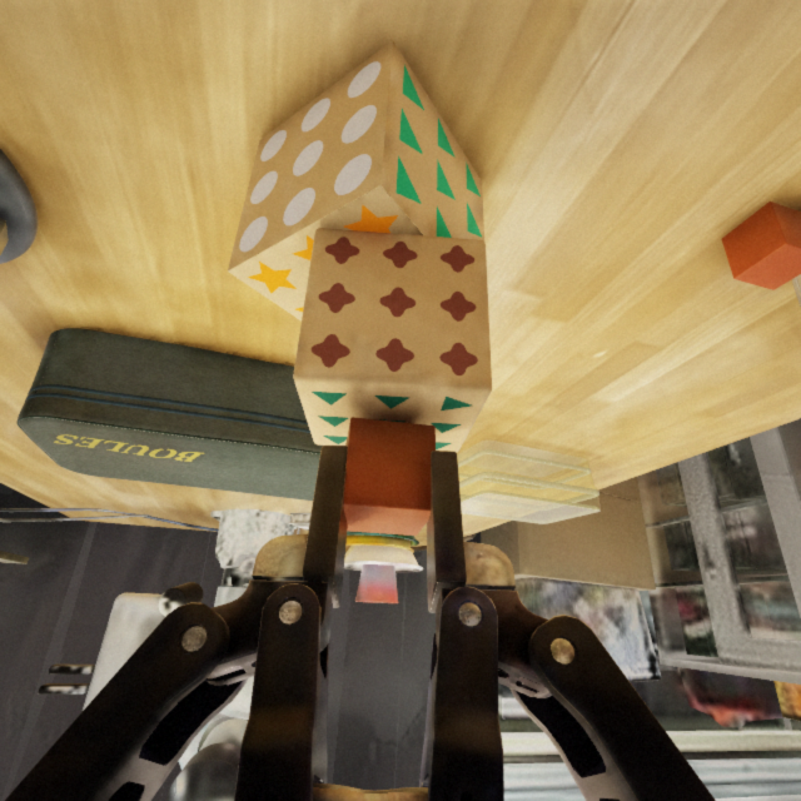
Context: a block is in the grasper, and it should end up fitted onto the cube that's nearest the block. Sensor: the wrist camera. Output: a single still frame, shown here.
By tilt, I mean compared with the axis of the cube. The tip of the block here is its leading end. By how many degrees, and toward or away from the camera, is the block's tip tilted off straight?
6 degrees, away from the camera.
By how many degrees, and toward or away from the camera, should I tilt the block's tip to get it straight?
6 degrees, toward the camera.
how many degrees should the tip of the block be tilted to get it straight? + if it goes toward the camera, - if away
+6°
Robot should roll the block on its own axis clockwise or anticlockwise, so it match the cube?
anticlockwise
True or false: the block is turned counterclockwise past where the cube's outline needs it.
False
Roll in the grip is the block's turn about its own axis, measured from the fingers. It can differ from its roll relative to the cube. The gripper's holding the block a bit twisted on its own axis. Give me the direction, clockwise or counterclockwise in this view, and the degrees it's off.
Clockwise, 8°
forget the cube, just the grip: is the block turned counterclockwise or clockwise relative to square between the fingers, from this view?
clockwise
